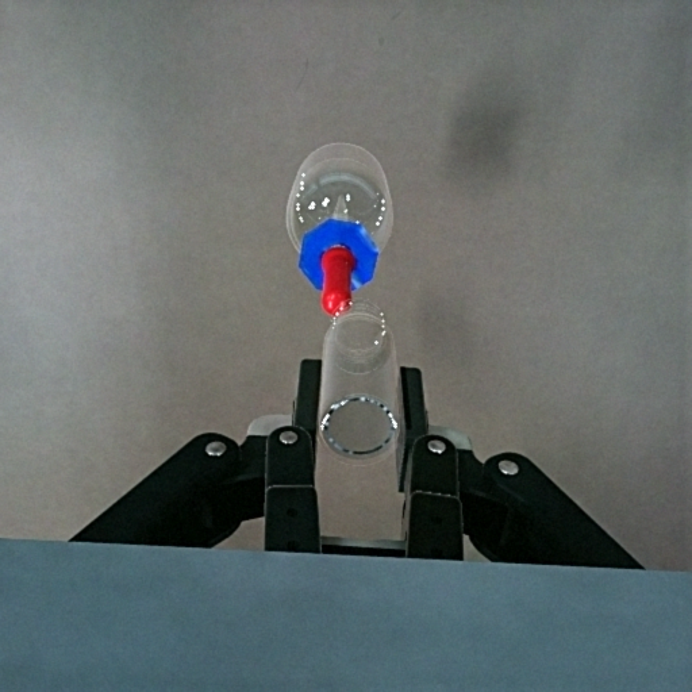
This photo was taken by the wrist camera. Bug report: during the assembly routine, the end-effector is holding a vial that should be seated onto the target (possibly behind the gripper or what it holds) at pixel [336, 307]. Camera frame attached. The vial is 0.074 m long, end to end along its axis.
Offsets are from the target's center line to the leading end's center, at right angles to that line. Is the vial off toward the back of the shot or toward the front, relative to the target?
Toward the back
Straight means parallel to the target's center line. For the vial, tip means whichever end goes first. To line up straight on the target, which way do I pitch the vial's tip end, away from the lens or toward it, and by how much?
Toward the lens, 4°
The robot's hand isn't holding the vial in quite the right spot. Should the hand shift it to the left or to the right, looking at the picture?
It should shift it to the left.
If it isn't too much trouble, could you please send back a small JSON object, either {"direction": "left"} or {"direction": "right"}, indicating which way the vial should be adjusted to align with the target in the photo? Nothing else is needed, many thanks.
{"direction": "left"}
